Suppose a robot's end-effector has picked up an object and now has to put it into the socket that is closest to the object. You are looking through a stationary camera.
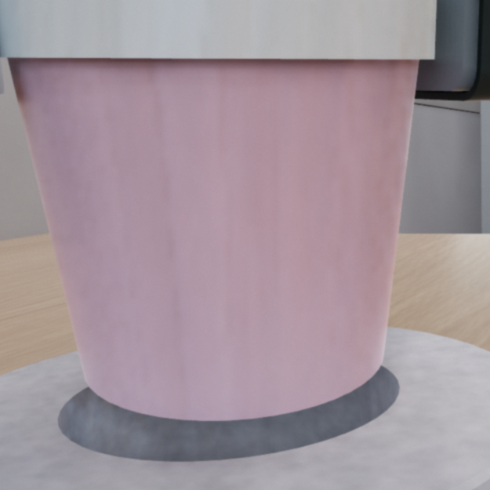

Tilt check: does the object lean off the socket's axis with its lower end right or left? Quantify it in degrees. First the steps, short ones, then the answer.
Lower end at (238, 351)
30 mm back along its center line: (227, 150)
If it were straight, that would be at (222, 148)
The difference has a component of 4.7 px right
At about 7.23 px/mm, that's 4.7 / 7.23 = 0.7 mm
Its back end leans asin(0.7 / 30) = 1° that way, so its lower end points left
So: 1° left
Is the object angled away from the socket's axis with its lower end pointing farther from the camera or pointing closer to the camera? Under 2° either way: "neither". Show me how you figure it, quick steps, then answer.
If it were straight, the object would be seen about 75° from end-on
It's seen about 68° from end-on
Its back end leans 75 - 68 = 7° closer to the camera, so its lower end points farther from the camera
So: farther
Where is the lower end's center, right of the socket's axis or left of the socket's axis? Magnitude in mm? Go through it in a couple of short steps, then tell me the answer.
Lower end at (238, 351), socket at (234, 391)
Gap along the axis ≈ 6.2 mm
Pushed straight in, it lands at (241, 390)
Its miss has a component of 6.5 px right
Scale that way ≈ 6.67 px/mm
Offset = 6.5 / 6.67 = 1.0 mm
So: 1.0 mm right
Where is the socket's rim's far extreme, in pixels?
(232, 349)
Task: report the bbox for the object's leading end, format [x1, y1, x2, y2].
[83, 303, 385, 421]
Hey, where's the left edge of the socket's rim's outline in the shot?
(61, 408)
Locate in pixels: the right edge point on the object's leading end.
(381, 341)
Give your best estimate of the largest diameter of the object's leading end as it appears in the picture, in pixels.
302
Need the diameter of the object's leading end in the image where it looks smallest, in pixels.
116
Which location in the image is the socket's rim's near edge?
(239, 458)
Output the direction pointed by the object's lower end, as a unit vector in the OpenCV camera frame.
[0.00, 0.95, 0.31]
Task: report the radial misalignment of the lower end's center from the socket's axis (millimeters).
1.0
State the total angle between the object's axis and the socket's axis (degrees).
7
